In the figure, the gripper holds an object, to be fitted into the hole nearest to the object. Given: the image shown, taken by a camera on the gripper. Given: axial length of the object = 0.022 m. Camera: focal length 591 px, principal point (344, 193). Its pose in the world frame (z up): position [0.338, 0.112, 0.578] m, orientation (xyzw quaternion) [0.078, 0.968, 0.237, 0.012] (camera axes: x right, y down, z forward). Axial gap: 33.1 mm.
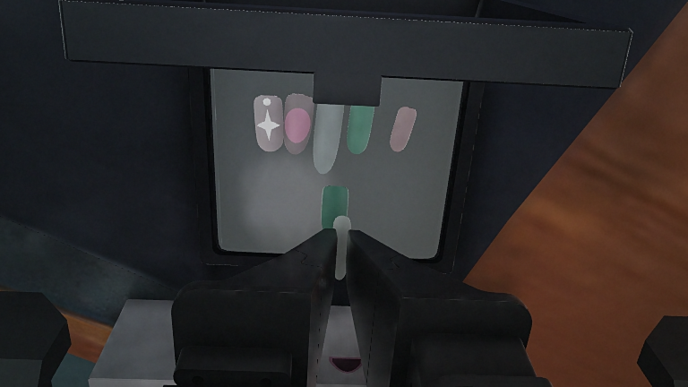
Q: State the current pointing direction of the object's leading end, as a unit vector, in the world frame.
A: [0.21, 0.94, 0.27]

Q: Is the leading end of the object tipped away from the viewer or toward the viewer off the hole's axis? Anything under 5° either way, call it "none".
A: toward

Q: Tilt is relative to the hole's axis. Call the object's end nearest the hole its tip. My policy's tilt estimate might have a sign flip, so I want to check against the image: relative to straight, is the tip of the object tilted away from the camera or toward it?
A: The tip is tilted toward the camera.

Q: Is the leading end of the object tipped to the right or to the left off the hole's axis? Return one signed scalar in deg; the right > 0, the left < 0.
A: 0.8

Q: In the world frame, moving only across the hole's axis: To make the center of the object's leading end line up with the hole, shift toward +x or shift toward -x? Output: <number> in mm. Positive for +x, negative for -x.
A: -4.4

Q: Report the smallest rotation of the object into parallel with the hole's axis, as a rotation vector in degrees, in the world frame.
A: [-15, 3, 0]

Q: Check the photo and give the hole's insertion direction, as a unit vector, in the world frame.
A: [0.21, 0.98, 0.00]

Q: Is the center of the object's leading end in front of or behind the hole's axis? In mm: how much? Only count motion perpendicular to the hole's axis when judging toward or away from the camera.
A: 4.7 mm behind

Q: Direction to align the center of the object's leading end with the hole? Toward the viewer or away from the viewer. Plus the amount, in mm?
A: 4.7 mm toward

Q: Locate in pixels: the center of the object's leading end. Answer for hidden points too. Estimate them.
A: (339, 279)

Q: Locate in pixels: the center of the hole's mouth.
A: (346, 365)

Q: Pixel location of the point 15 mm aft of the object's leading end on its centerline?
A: (341, 236)

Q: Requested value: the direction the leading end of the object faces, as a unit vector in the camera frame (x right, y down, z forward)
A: [-0.05, 0.98, 0.20]

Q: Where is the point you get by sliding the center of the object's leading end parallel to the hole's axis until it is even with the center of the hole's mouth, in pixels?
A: (334, 354)
